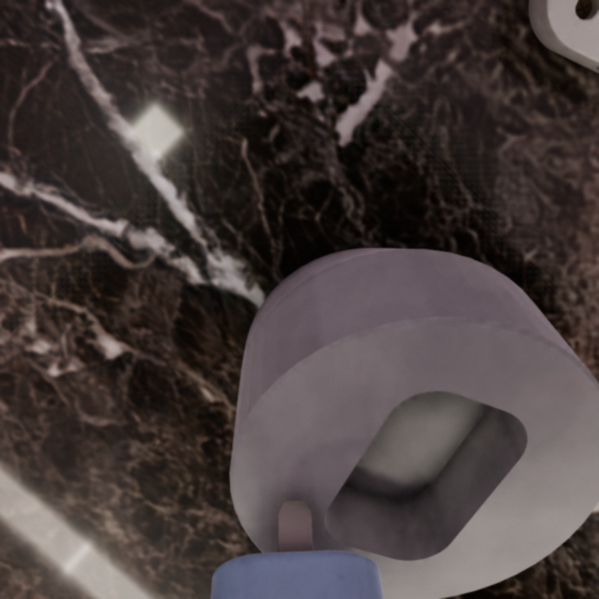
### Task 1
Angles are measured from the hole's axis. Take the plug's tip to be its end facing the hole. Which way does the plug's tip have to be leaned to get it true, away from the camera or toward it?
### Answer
Away
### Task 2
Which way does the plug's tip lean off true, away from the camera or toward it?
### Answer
Toward
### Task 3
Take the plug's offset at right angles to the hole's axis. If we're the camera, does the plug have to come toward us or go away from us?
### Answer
toward us
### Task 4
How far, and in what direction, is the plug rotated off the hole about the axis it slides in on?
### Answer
25 degrees counterclockwise
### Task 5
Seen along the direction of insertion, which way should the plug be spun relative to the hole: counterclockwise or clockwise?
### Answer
It should be spun clockwise.
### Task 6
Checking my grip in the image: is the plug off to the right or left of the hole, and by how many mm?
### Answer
Left, 26.0 mm
